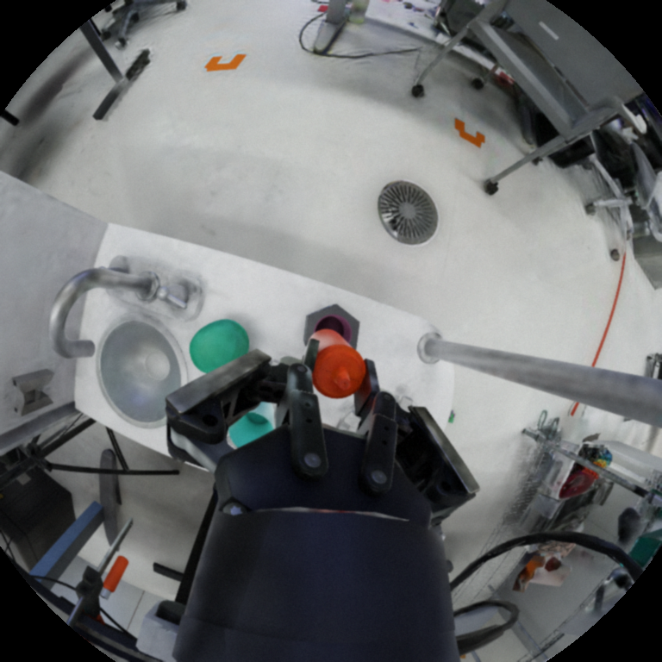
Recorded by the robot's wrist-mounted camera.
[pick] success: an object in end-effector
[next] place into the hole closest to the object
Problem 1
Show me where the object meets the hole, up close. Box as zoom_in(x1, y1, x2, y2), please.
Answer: zoom_in(270, 290, 370, 390)
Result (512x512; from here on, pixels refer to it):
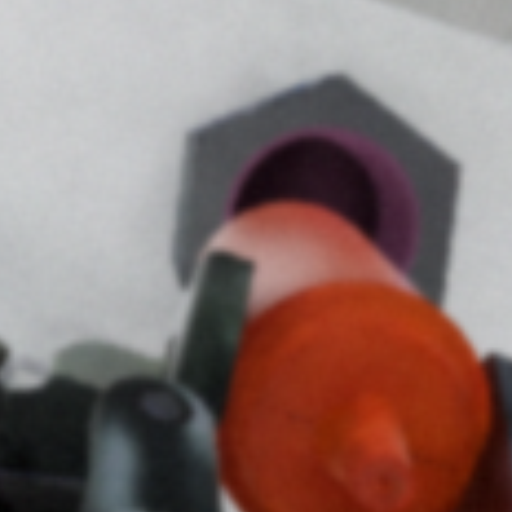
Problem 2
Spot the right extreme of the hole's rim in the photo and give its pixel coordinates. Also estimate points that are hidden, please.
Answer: [412, 225]
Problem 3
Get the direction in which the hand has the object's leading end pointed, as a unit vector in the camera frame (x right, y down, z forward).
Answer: [-0.11, -0.12, 0.99]
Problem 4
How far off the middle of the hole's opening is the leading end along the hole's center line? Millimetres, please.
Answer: Can't tell exactly when looking along the axis: roughly 11 to 40 mm. A side view would help.
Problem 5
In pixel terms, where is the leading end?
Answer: [287, 296]
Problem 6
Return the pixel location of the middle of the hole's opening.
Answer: [322, 226]
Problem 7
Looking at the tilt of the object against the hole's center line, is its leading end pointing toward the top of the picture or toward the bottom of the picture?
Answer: up
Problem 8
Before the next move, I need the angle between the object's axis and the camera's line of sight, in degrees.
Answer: 12°
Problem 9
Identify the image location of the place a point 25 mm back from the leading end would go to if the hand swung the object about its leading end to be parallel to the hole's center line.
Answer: [305, 315]
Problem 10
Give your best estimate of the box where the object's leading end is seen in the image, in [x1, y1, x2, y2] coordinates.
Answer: [191, 201, 382, 390]
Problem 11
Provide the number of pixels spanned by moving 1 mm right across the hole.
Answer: 4.9
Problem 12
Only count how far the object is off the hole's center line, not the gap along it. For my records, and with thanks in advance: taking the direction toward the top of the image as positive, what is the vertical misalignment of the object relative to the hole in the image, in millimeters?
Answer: -10.7 mm
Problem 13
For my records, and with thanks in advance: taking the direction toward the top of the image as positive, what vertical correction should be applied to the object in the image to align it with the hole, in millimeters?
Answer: +10.7 mm
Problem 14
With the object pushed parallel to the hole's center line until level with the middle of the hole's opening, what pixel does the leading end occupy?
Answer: [272, 279]
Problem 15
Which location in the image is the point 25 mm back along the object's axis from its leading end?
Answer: [301, 324]
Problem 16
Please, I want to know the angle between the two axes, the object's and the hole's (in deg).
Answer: 4°
